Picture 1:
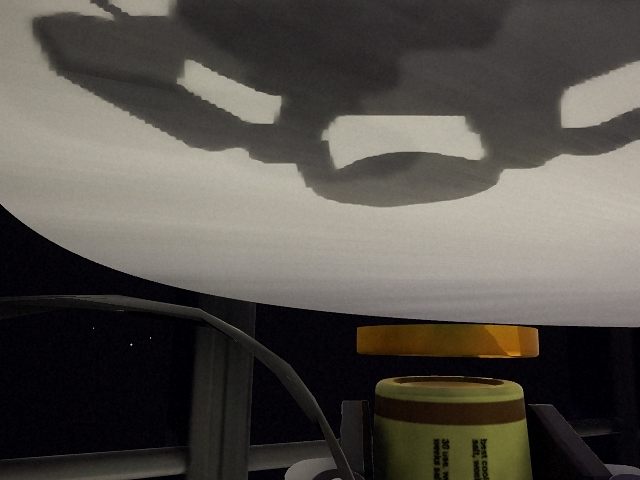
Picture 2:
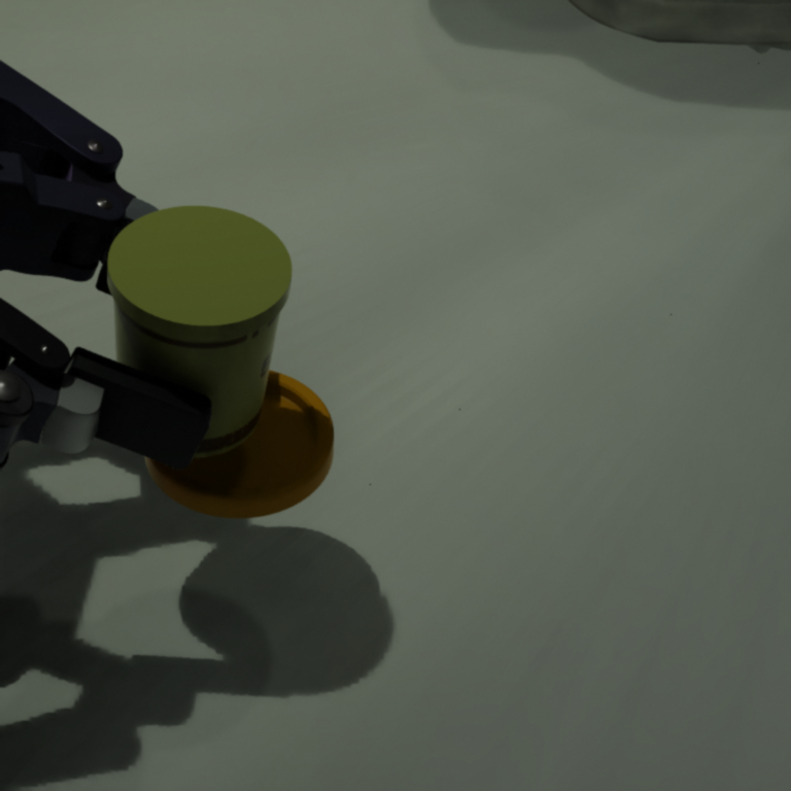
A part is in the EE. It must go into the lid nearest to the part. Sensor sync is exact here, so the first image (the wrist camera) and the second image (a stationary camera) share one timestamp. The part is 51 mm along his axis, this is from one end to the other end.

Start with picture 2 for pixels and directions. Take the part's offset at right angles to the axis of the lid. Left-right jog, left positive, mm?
-13 mm

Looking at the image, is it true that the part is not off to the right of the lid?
Yes

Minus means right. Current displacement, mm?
13 mm

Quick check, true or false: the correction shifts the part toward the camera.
True

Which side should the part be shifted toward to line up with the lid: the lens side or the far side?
the lens side

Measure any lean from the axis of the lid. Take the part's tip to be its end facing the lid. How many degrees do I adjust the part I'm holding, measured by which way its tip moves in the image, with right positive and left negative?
4°

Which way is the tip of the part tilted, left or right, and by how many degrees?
Left, 4 degrees
